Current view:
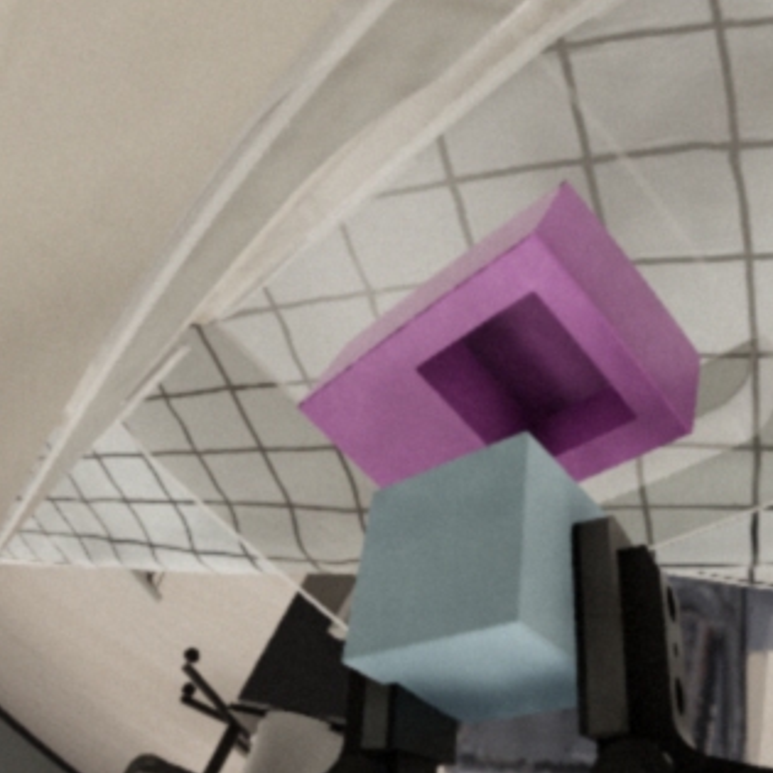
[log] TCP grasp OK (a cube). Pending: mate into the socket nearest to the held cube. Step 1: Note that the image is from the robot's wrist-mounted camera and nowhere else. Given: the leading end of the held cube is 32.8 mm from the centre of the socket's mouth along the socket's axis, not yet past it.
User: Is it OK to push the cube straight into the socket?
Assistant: Not yet. Tilt the cube's rear end 15° to the left and 6° nearer to the camera, pivoting on its leading end. Twist it 9° anticlockwise, as seen from its rear end. Move the cube 4.9 mm to the left and 3.0 mm nearer to the camera. Then push it straight in.

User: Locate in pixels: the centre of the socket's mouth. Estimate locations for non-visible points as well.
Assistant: [523, 391]

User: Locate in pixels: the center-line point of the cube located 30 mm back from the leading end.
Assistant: [489, 656]

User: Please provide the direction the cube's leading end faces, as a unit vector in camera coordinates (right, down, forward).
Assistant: [0.07, -0.82, 0.57]

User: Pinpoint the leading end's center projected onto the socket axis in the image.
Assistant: [480, 491]

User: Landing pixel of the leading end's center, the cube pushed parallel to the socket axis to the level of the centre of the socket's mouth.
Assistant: [539, 409]
